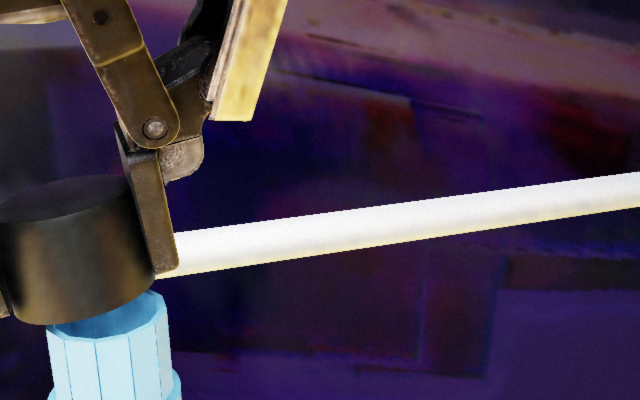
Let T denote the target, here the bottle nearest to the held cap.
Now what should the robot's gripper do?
Swing the held cap's rear end 8° to the right and 4° nearer to the camera, pivoting on its bottom. Move the held cap 4.4 mm to the right and 3.3 mm nearer to the camera. Then slide it straight on.
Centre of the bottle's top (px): (106, 311)
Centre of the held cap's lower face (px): (86, 290)
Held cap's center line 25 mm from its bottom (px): (62, 203)
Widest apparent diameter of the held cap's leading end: 147 px
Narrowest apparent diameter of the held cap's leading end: 51 px
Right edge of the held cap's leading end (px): (155, 271)
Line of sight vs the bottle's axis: 62°
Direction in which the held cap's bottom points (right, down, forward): [0.15, 0.94, 0.32]
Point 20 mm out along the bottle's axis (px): (98, 243)
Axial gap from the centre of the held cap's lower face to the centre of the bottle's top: 5.4 mm
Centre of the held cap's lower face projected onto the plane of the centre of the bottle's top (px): (88, 308)
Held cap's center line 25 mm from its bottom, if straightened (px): (75, 203)
